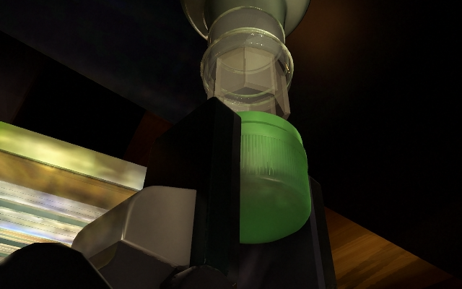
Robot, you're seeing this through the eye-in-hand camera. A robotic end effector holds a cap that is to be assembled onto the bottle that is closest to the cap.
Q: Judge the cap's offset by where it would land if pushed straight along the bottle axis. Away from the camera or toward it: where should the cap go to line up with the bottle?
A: Toward it
